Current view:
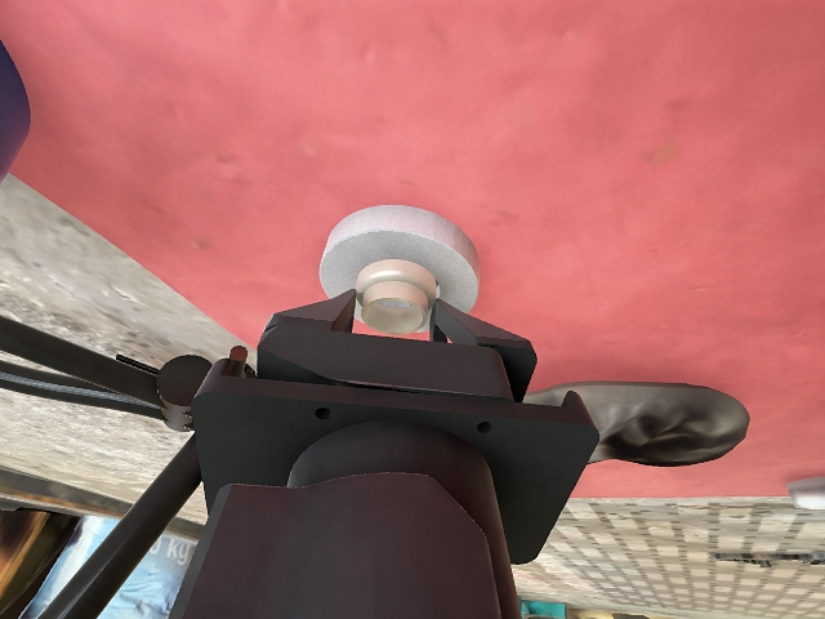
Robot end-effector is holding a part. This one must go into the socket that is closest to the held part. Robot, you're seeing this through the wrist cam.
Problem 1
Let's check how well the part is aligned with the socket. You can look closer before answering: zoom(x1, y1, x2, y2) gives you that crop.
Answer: zoom(310, 180, 500, 370)
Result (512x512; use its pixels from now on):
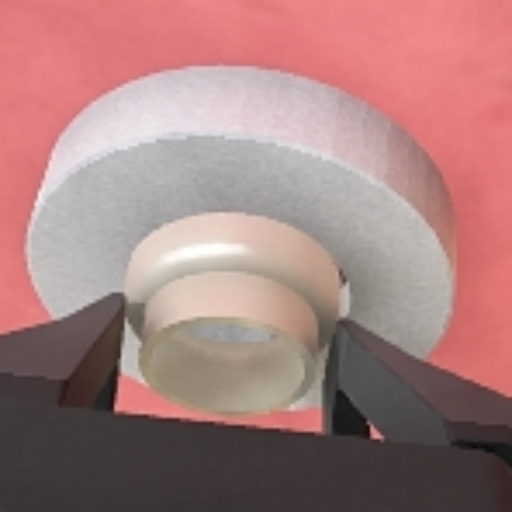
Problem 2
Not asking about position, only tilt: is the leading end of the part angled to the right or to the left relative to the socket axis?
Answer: Left
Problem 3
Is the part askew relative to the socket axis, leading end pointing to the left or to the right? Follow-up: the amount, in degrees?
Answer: 4° left
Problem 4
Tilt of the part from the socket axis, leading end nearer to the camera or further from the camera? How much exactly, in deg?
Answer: 0°
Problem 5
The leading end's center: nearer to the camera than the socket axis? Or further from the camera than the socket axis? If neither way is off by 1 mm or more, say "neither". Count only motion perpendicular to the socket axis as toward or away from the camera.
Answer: Nearer
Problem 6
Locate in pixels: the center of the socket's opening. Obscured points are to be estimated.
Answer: (238, 293)
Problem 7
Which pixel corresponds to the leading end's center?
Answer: (234, 285)
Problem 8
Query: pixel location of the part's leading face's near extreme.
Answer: (246, 214)
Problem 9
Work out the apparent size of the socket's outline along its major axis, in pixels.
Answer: 225
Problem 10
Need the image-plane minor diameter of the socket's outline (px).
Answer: 141
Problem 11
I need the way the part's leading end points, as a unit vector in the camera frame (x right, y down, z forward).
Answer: [0.04, -0.82, 0.58]
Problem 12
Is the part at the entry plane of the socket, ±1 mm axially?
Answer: No
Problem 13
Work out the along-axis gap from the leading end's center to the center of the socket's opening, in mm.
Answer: 8.7
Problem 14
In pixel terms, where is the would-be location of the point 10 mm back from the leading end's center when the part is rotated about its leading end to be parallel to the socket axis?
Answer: (226, 330)
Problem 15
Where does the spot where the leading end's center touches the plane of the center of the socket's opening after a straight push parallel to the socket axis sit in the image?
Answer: (240, 248)
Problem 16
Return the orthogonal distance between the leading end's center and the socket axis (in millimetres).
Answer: 13.1
